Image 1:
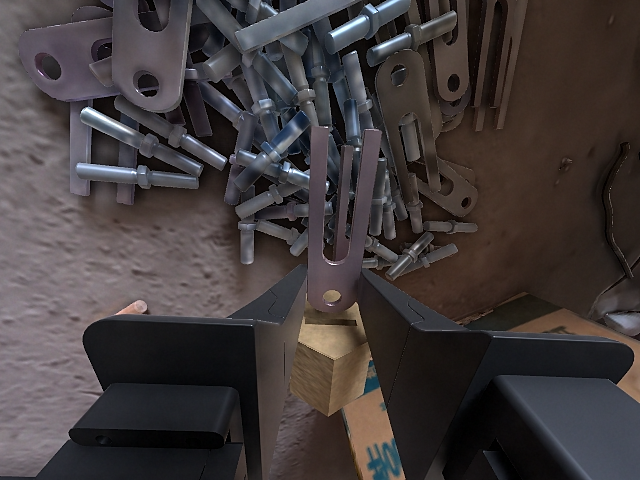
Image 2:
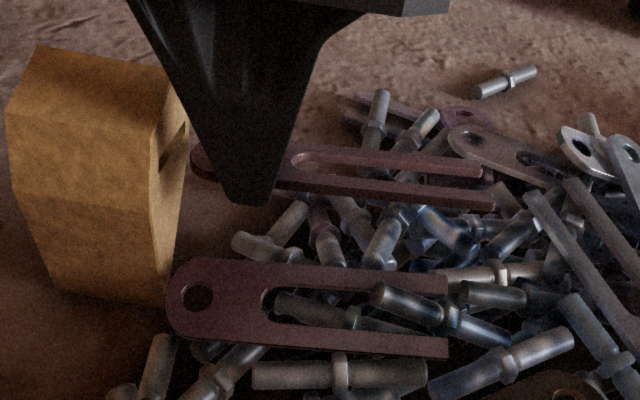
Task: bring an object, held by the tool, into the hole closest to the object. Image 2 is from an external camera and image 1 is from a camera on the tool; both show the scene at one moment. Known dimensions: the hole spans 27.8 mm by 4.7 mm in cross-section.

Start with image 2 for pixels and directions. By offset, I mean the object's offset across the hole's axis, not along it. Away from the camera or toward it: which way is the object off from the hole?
away
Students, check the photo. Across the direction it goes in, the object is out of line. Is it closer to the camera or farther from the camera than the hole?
Farther
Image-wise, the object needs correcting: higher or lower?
Higher
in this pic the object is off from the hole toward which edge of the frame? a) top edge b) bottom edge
b
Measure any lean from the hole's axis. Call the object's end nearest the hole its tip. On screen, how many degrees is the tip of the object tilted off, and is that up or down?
4°, down
